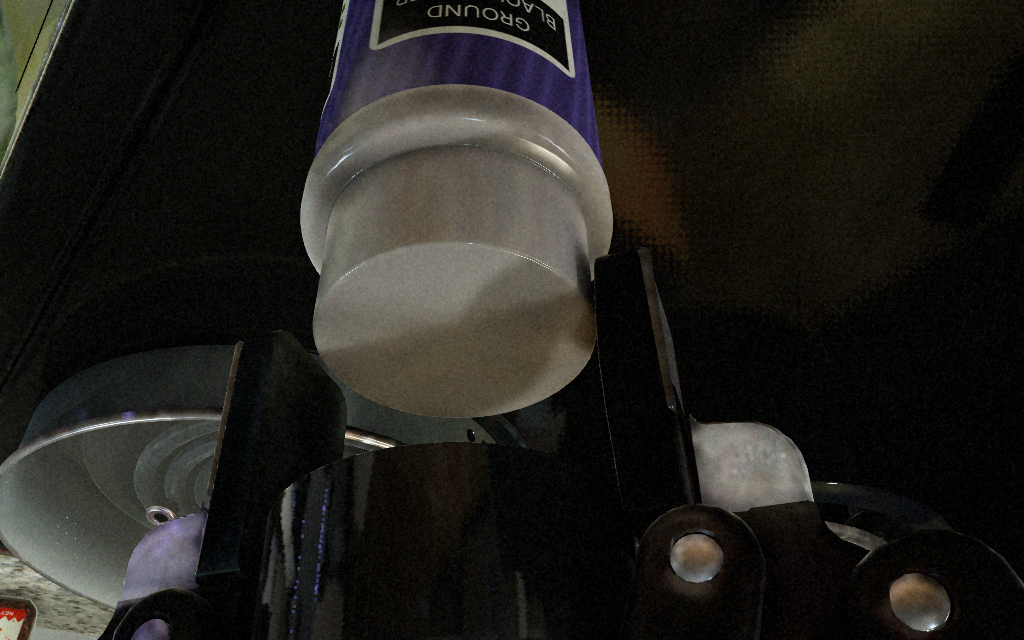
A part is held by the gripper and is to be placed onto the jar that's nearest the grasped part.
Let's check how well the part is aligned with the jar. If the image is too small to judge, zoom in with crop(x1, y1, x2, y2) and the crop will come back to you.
crop(110, 10, 740, 640)
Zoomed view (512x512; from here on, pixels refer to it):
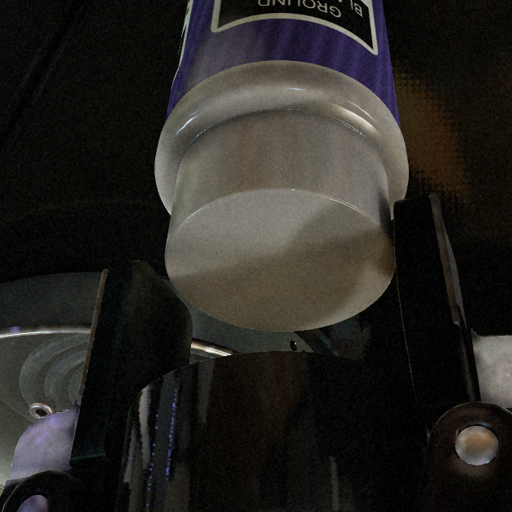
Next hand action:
Move the part 0.0067 m closer to the camera. Then slide it straight on.
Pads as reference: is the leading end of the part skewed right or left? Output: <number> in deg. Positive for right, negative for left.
-1
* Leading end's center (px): (278, 424)
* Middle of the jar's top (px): (280, 270)
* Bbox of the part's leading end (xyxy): [127, 350, 423, 478]
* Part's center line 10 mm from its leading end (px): (278, 489)
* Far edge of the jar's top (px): (279, 333)
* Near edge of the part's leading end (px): (280, 349)
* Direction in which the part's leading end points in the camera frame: [-0.04, -0.78, 0.62]
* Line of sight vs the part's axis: 65 degrees
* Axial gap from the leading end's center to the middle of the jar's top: 0.0248 m
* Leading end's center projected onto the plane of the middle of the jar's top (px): (281, 293)
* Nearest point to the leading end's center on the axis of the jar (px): (277, 404)
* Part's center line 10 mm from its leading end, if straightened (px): (276, 489)
